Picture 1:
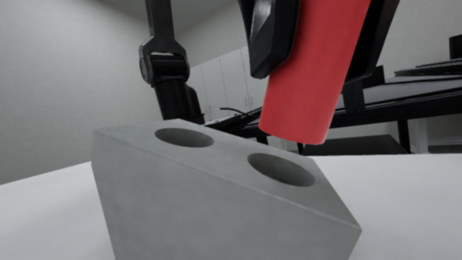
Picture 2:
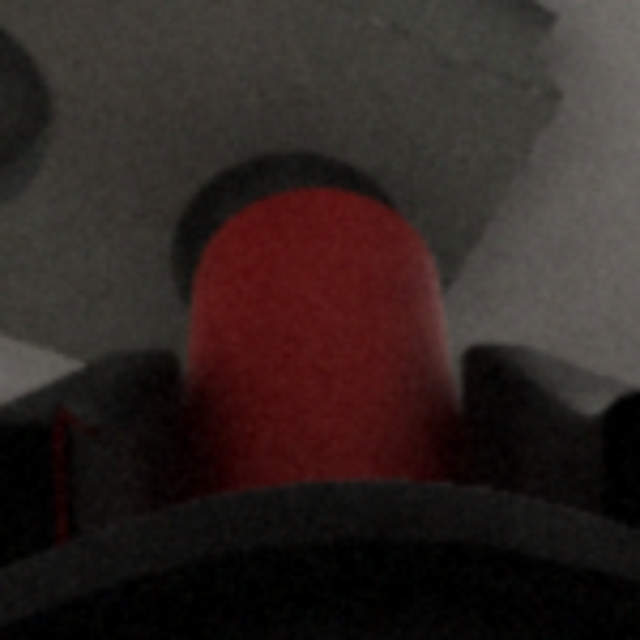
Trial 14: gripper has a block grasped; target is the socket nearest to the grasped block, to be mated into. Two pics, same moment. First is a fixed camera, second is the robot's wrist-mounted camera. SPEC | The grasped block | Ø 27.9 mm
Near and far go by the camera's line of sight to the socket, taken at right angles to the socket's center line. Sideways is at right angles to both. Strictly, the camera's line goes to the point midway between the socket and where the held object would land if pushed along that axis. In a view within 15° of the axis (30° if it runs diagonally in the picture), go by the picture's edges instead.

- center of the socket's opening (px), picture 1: (279, 166)
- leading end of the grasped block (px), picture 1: (289, 133)
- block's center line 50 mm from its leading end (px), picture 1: (323, 5)
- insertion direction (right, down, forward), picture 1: [-0.23, 0.95, 0.21]
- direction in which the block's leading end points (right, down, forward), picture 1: [-0.17, 0.96, 0.24]
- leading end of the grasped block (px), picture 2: (316, 291)
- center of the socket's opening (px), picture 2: (289, 256)
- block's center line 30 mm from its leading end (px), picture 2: (322, 466)
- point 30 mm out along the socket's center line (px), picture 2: (307, 406)
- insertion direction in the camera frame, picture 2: [-0.10, -0.41, 0.91]
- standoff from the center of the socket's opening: 14 mm
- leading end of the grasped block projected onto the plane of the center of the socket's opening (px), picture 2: (306, 226)
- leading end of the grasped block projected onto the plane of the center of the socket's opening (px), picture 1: (279, 163)
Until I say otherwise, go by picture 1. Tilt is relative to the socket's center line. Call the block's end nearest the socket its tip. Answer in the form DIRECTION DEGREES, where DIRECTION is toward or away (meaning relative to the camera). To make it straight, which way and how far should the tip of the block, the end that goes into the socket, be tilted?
toward 3
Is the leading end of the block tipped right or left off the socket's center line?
right
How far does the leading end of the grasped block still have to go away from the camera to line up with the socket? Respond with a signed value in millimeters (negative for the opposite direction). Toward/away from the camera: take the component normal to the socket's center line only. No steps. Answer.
-5
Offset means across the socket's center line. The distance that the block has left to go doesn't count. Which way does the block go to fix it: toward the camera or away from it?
Toward the camera, 5 mm.
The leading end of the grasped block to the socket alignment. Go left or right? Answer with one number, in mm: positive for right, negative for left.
0
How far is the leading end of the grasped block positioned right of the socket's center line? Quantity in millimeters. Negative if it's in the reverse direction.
0
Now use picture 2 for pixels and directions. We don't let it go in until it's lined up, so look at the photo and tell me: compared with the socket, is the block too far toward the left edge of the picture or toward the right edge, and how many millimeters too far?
Toward the right edge, 3 mm
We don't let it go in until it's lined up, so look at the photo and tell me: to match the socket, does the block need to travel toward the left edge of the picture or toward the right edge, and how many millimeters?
Toward the left edge, 3 mm
